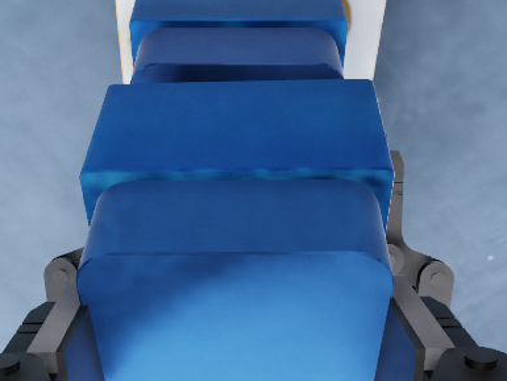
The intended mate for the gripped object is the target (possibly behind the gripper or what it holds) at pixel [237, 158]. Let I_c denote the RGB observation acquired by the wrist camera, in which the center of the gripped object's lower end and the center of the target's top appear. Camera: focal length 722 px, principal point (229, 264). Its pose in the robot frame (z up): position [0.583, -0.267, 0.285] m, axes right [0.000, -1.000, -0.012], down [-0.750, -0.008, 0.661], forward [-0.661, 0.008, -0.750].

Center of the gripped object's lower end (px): (242, 191)
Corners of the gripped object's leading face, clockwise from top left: (105, 82), (374, 78), (352, 279), (137, 279)
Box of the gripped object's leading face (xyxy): [105, 78, 374, 279]
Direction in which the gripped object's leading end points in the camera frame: [0.03, -0.67, 0.74]
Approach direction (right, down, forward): [0.01, -0.66, 0.75]
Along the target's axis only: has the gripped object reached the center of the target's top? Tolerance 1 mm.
No
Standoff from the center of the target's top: 20.7 mm
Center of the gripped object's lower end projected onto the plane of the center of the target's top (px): (241, 149)
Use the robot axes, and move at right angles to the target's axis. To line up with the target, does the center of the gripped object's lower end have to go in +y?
Yes
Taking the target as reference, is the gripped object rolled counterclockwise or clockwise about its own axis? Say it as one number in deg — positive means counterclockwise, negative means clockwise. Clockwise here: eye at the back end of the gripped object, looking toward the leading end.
1
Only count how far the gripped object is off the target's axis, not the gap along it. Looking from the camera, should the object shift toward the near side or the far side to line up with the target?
Far side
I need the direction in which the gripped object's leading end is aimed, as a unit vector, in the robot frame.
[0.01, -0.02, -1.00]
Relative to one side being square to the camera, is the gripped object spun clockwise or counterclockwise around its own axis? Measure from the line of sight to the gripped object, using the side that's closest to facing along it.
Counterclockwise
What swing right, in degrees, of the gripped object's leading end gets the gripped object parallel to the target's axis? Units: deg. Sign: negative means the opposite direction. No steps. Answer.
-1
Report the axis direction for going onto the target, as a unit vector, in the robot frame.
[0.00, 0.00, -1.00]
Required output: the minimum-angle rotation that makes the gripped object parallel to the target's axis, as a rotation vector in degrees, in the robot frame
[1, 0, 0]
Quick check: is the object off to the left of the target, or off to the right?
It's off to the right.
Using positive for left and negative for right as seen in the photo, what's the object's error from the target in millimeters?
-1.3 mm
